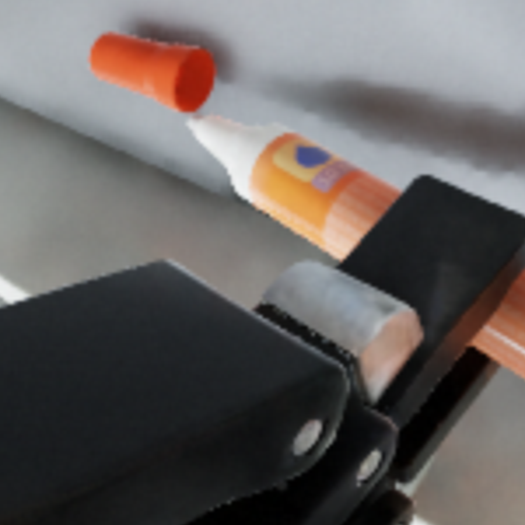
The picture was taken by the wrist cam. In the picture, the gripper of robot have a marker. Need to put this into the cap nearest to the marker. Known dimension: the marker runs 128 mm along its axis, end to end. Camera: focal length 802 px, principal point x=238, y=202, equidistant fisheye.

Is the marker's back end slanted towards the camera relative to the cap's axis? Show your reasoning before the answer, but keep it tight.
If it were straight, the marker would be seen about 54° from end-on
It's seen about 43° from end-on
Its back end leans 54 - 43 = 11° towards the camera, so its leading end points away from the camera
=> yes
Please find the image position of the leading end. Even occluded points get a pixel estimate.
x=192, y=119
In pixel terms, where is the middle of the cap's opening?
x=194, y=81
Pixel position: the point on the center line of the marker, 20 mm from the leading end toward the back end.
x=252, y=154
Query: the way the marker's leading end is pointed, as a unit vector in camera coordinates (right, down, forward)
[-0.63, -0.42, 0.65]
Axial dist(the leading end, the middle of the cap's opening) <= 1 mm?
yes
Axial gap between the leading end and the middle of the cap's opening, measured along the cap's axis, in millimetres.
0.9 mm
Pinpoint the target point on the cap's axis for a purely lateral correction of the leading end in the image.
x=198, y=82
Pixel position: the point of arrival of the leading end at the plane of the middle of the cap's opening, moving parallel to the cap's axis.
x=188, y=118
